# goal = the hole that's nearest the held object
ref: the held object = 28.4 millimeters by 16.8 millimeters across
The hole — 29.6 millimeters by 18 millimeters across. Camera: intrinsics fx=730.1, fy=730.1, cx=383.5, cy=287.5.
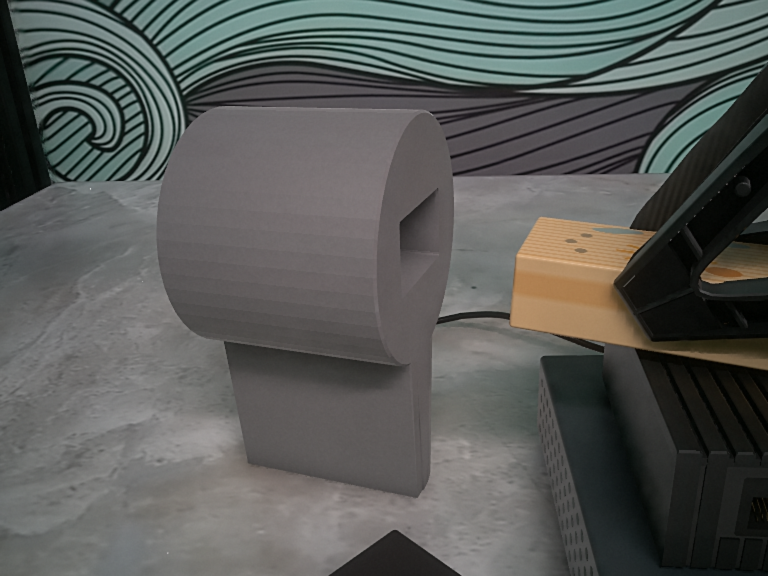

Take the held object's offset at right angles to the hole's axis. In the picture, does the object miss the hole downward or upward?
It misses downward in the picture.
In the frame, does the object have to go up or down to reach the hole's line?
It has to go up in the frame.
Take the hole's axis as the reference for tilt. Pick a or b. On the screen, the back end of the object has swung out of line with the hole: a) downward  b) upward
a
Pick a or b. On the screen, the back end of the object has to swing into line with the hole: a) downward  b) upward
b
